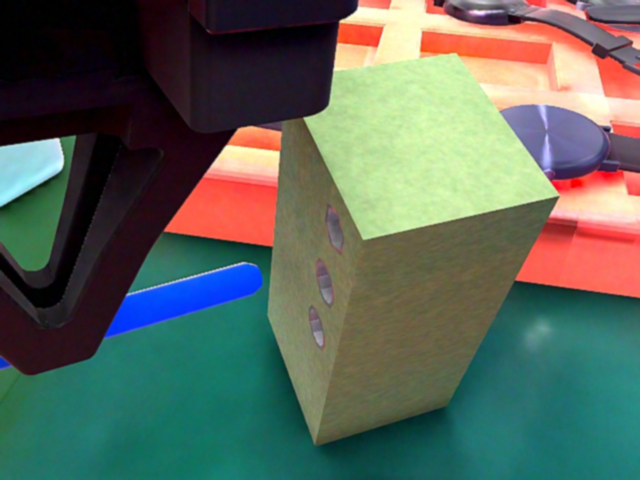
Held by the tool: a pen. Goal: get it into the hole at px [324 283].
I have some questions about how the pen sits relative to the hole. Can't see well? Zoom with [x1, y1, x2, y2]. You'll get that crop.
[110, 150, 380, 420]
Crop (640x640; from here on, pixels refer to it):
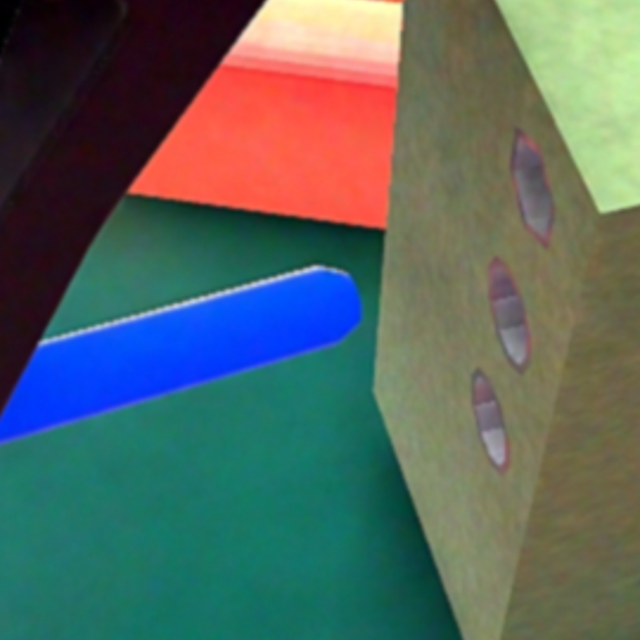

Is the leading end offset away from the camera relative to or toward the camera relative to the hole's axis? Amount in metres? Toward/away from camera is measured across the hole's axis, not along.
away, 0.010 m

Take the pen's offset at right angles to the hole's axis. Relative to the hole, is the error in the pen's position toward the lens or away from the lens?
Away from the lens

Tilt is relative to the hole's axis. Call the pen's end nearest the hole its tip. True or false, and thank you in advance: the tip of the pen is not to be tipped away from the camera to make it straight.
True

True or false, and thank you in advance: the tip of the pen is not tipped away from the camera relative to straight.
False

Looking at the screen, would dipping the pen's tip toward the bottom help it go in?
Yes

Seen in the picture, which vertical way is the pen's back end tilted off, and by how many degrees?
Down, 3°
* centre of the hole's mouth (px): [508, 315]
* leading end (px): [350, 298]
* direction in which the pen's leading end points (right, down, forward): [0.87, -0.24, 0.42]

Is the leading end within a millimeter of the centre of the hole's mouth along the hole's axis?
no
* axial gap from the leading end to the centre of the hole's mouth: 0.013 m
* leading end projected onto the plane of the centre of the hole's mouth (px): [469, 270]
